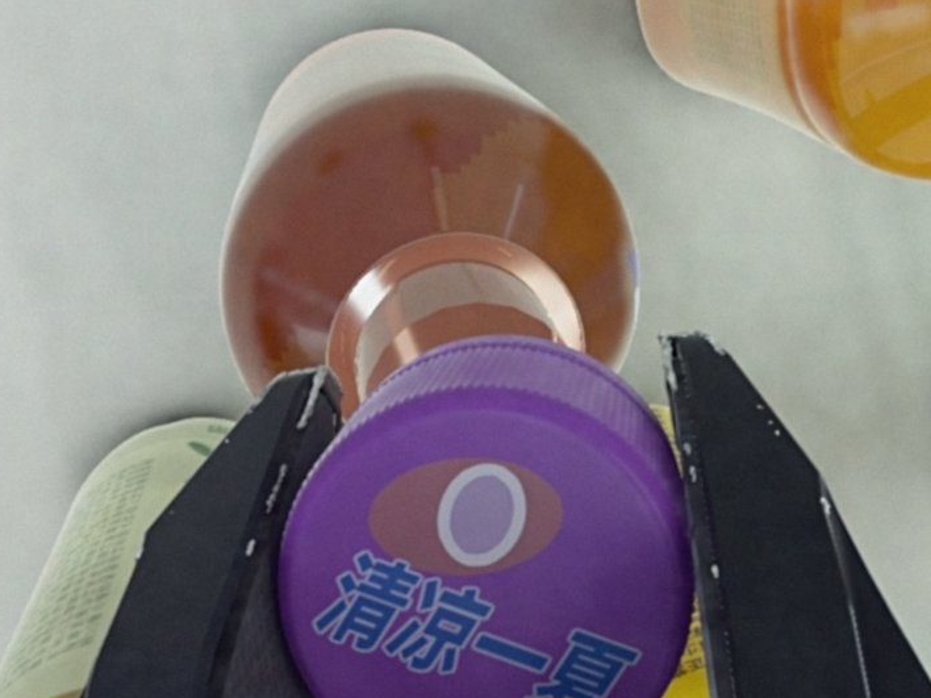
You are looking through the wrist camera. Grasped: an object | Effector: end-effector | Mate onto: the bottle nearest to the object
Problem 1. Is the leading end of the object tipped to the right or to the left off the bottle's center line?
Right
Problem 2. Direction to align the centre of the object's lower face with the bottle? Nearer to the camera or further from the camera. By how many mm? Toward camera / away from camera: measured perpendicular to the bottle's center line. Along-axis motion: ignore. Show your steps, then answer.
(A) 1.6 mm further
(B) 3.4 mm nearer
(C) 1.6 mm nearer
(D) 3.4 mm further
Leading end at (506, 507), bottle at (475, 409)
Gap along the axis ≈ 29.6 mm
Pushed straight on, it lands at (466, 381)
Its miss has a component of 29.5 px nearer to the camera
Scale that way ≈ 8.64 px/mm
Offset = 29.5 / 8.64 = 3.4 mm
=> D
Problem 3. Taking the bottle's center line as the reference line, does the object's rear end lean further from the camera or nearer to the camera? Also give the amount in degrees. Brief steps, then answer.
Leading end at (506, 507)
10 mm back along its center line: (494, 553)
If it were straight, that would be at (526, 568)
The difference has a component of 22.4 px nearer to the camera
At about 11.9 px/mm, that's 22.4 / 11.9 = 1.9 mm
Its rear end leans asin(1.9 / 10) = 11° that way, so its leading end points further from the camera
=> Nearer, 11°
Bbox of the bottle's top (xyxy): [363, 303, 584, 511]
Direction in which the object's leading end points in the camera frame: [0.05, -0.12, 0.99]
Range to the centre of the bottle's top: 12.7 cm
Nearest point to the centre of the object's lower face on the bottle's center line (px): (517, 542)
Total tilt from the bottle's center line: 16°
